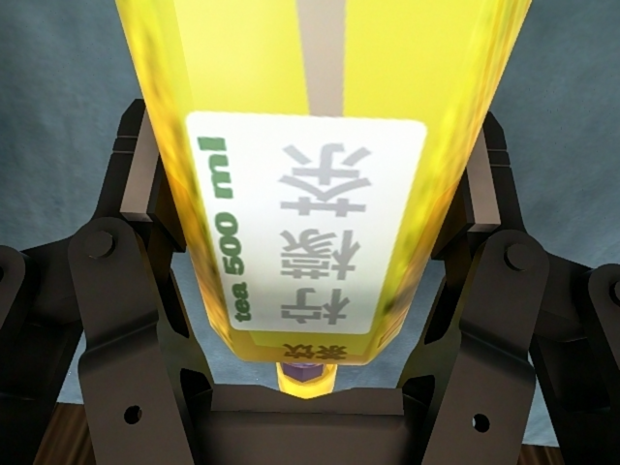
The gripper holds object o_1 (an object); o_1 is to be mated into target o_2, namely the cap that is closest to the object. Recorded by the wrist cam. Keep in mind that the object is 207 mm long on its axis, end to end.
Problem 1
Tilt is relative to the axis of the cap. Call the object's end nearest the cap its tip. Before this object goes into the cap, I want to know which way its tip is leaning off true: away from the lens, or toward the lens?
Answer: Away from the lens
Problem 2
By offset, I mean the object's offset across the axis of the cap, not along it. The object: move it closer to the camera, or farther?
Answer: Farther
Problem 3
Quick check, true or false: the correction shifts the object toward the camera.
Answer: False
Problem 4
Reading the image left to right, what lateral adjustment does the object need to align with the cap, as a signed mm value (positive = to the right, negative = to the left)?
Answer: +1.8 mm
